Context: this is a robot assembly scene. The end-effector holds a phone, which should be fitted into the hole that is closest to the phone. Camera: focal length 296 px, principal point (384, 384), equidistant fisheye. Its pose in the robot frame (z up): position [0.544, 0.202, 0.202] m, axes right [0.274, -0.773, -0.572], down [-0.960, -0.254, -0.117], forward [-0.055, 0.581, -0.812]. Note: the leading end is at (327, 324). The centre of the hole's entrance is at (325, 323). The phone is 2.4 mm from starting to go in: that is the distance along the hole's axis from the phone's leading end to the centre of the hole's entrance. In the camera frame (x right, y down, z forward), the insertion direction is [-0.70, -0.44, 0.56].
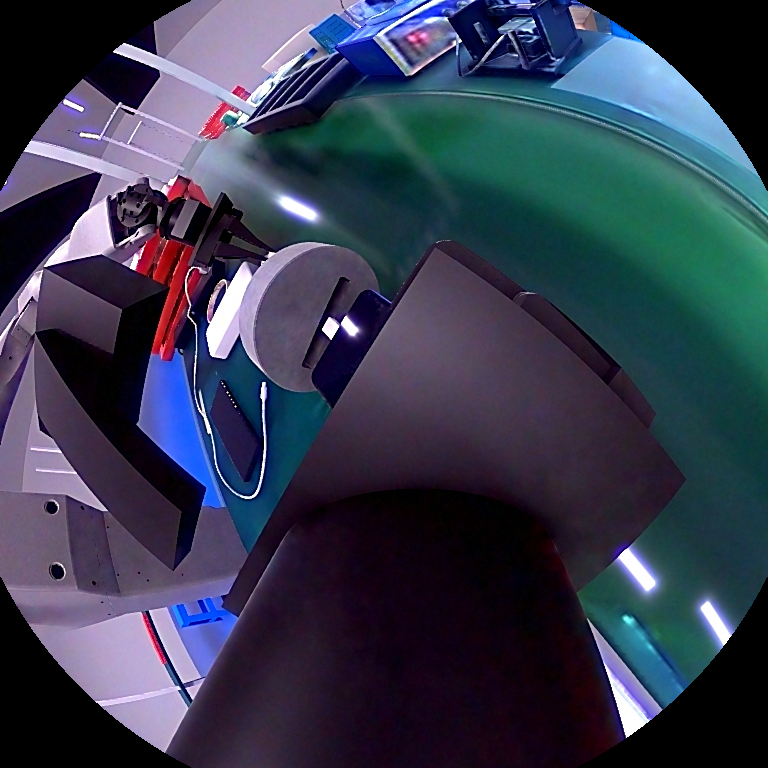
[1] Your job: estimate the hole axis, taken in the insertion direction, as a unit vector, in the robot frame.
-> [0.20, 0.98, 0.00]
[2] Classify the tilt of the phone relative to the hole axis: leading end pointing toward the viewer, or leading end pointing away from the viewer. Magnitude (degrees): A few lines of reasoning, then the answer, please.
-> Leading end at (327, 324)
30 mm back along its center line: (349, 345)
If it were straight, that would be at (355, 338)
The difference has a component of 1.5 px toward the viewer
At about 1.08 px/mm, that's 1.5 / 1.08 = 1.4 mm
Its back end leans asin(1.4 / 30) = 3° that way, so its leading end points away from the viewer
Answer: away, 3°
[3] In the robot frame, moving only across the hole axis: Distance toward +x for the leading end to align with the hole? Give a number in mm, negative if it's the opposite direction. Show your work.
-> Move toward the bottom of the picture ≈ 0.3 mm, along [-0.98, 0.20, 0.10]
Move away from the viewer ≈ 0.1 mm, along [-0.10, 0.02, -1.00]
x: 0.3 × -0.98 + 0.1 × -0.1 = -0.3 mm
Answer: -0.3
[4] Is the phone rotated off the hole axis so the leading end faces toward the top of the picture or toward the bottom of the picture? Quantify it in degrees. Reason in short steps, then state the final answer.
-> Leading end at (327, 324)
30 mm back along its center line: (349, 345)
If it were straight, that would be at (355, 338)
The difference has a component of 8.9 px toward the bottom of the picture
At about 1.58 px/mm, that's 8.9 / 1.58 = 5.6 mm
Its back end leans asin(5.6 / 30) = 11° that way, so its leading end points toward the top of the picture
Answer: up, 11°
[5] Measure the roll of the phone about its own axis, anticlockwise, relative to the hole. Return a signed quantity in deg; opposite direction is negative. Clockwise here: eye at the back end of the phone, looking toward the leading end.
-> 0
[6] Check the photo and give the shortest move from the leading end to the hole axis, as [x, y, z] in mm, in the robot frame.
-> [-0.3, 0.1, 0.0]
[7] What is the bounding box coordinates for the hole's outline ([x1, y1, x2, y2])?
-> [300, 275, 351, 369]
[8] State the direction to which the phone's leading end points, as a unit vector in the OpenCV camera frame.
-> [-0.58, -0.59, 0.57]
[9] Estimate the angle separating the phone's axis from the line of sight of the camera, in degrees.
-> 39°
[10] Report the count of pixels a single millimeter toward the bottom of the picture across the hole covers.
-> 1.4
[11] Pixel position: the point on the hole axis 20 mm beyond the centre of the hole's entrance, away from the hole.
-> (343, 332)
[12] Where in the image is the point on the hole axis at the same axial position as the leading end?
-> (327, 324)
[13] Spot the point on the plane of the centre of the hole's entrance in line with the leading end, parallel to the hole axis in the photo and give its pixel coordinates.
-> (325, 323)
